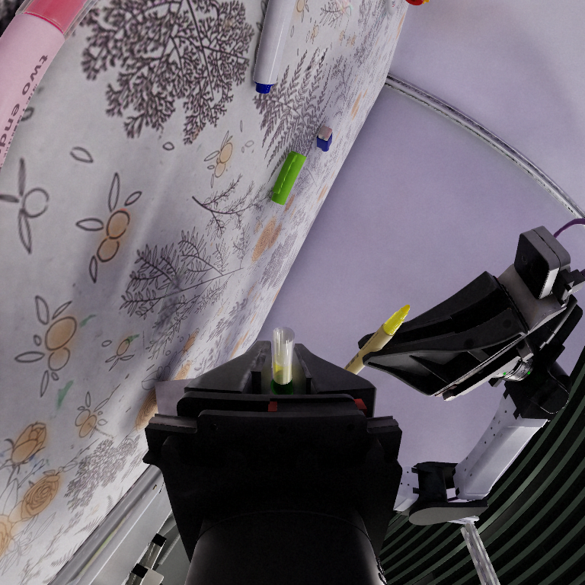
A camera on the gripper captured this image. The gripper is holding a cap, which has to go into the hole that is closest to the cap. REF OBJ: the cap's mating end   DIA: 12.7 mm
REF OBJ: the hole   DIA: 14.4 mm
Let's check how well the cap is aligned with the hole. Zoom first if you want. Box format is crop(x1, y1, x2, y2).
crop(240, 320, 340, 420)
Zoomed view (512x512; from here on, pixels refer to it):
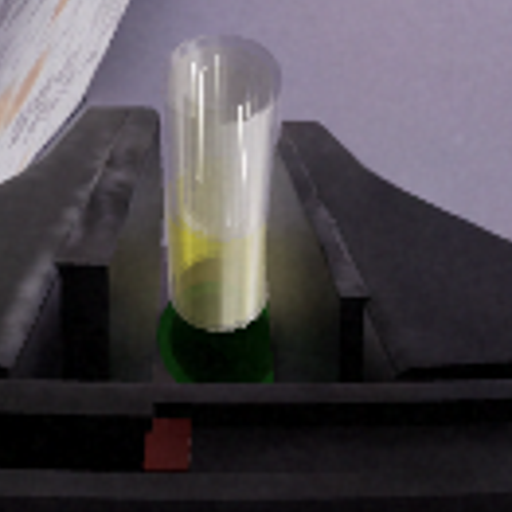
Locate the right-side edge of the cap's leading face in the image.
(268, 290)
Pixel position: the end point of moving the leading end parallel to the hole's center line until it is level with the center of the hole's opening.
(199, 320)
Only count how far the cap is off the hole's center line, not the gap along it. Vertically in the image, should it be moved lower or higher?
Lower
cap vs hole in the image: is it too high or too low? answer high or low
high
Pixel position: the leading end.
(218, 291)
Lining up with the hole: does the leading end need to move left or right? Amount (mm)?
3.3 mm right
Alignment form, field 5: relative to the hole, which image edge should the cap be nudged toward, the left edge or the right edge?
Right edge
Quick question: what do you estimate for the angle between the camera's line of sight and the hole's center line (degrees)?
27
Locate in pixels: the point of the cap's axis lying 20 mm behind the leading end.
(219, 190)
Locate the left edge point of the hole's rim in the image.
(169, 335)
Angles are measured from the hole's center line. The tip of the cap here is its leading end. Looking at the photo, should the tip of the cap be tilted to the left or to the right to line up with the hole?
To the left.
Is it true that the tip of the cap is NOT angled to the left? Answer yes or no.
yes
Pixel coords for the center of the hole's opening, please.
(223, 342)
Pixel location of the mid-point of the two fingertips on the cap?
(215, 229)
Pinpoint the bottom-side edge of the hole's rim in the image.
(222, 393)
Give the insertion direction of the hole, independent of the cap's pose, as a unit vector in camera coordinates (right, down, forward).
[-0.29, 0.64, 0.72]
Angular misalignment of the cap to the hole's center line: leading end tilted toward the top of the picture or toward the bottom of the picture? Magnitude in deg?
10° down
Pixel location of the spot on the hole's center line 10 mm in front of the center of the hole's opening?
(244, 312)
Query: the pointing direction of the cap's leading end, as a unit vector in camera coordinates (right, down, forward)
[-0.03, 0.79, 0.62]
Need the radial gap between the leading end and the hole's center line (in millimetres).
4.3
